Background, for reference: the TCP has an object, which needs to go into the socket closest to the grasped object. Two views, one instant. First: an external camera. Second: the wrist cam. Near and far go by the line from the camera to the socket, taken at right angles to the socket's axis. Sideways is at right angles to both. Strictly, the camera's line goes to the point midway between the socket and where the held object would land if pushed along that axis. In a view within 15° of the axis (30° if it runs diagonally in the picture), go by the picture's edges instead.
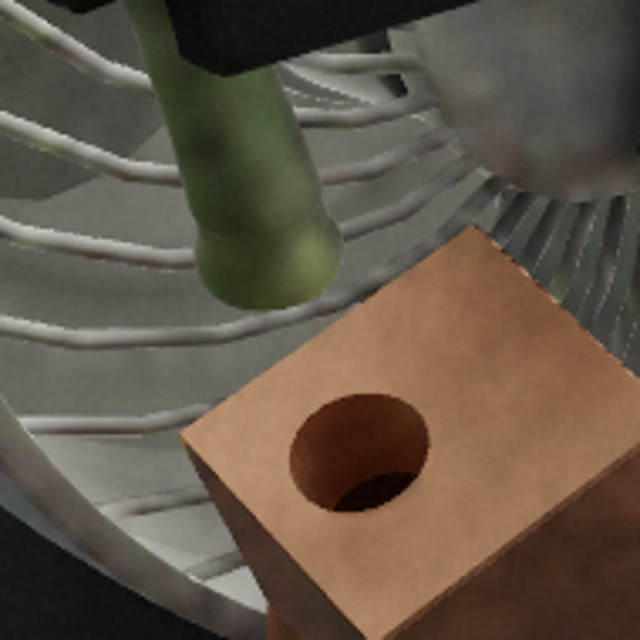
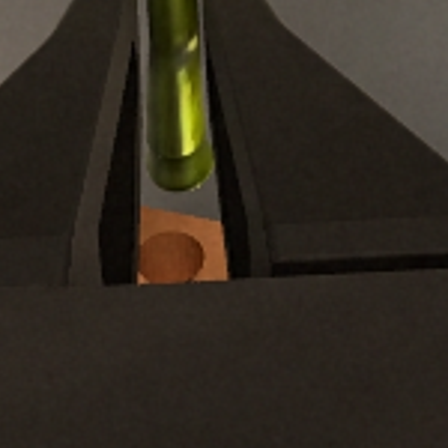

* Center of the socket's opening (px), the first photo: [359, 452]
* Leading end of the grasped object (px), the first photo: [277, 270]
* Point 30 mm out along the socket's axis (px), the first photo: [267, 232]
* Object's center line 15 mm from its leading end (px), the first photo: [236, 129]
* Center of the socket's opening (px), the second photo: [169, 257]
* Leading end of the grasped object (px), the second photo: [179, 169]
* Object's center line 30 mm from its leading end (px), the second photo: [167, 29]
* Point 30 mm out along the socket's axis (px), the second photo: [157, 123]
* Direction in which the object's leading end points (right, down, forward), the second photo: [0.06, 0.73, 0.68]
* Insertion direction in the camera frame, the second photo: [0.06, 0.79, 0.61]
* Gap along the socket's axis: 21.7 mm
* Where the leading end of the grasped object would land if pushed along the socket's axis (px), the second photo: [186, 263]
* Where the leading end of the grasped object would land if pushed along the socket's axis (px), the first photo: [342, 424]
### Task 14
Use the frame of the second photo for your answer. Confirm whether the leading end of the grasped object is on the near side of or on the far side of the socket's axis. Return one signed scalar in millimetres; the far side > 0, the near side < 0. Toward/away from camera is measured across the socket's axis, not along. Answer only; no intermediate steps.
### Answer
-1.7
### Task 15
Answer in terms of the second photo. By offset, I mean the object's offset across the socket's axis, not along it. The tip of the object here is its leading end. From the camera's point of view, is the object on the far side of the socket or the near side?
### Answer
The near side
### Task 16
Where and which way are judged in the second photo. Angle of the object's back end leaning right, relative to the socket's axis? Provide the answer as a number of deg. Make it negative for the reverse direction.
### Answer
0
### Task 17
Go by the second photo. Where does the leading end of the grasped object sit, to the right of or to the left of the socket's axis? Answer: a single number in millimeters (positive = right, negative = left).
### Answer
2.8
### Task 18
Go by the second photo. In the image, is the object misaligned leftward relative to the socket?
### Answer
No
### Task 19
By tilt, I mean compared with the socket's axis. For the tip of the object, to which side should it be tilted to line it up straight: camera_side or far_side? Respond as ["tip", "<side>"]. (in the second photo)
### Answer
["tip", "camera_side"]
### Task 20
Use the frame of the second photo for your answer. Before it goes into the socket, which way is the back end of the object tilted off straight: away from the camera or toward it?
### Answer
The back end is tilted 6° toward the camera.
